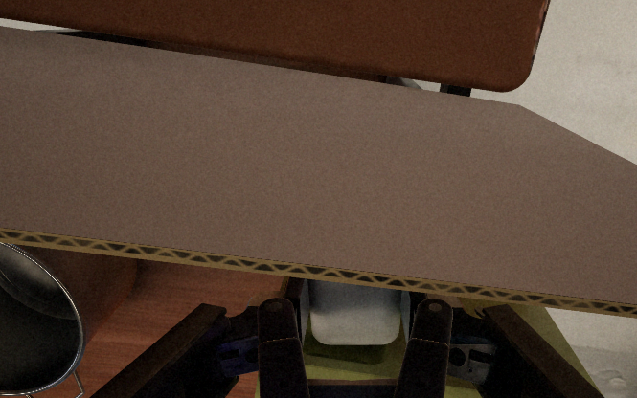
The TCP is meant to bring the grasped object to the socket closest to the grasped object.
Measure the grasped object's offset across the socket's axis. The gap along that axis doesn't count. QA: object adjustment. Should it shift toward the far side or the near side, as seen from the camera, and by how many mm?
Near side, 2.4 mm

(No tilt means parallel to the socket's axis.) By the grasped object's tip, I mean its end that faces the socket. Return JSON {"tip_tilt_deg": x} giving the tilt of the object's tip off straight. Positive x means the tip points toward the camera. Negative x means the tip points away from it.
{"tip_tilt_deg": -14}

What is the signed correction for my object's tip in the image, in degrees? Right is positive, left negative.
-9°

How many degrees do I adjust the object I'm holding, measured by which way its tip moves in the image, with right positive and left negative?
-9°

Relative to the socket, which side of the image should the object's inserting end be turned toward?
Left

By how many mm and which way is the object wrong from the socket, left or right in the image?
4.3 mm right
